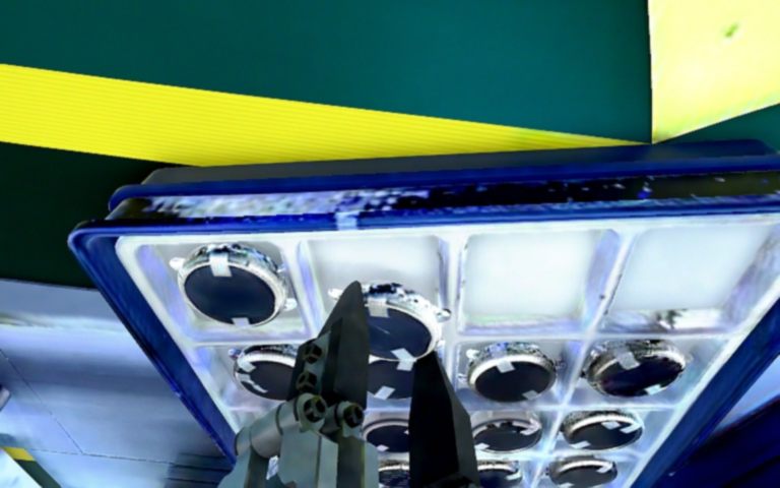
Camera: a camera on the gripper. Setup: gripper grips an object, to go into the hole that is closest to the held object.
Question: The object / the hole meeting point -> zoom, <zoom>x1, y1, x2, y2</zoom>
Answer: <zoom>170, 128, 530, 488</zoom>
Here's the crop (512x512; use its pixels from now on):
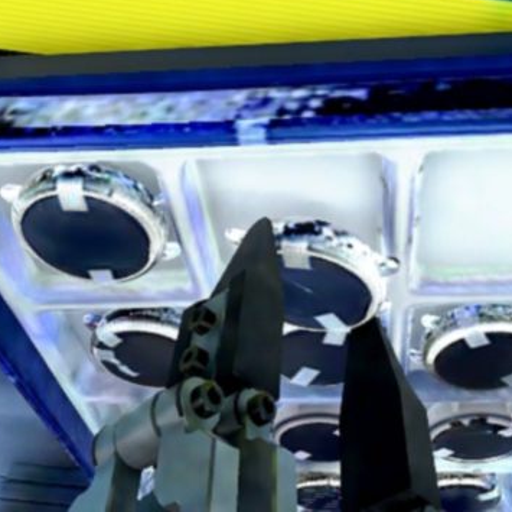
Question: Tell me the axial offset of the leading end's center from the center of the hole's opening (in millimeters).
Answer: 3.0
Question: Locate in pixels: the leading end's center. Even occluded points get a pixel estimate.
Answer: (313, 259)
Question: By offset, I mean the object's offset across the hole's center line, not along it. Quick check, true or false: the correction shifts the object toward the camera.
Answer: True
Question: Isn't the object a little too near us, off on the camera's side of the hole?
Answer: No
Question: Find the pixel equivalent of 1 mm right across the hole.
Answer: 3.4
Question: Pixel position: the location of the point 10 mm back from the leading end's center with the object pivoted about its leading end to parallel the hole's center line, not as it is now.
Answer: (311, 286)
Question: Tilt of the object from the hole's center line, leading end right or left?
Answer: right
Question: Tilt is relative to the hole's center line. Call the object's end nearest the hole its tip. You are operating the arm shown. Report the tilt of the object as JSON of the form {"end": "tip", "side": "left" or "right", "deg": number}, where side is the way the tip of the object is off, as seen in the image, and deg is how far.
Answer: {"end": "tip", "side": "right", "deg": 8}
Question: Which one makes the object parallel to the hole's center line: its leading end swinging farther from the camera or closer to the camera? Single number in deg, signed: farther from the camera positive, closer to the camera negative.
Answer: 4
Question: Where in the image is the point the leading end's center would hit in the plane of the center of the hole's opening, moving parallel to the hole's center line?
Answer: (313, 251)
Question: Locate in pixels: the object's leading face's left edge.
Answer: (245, 246)
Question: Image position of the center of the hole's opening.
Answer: (292, 232)
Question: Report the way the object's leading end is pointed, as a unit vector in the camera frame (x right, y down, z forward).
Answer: [0.19, -0.69, 0.69]
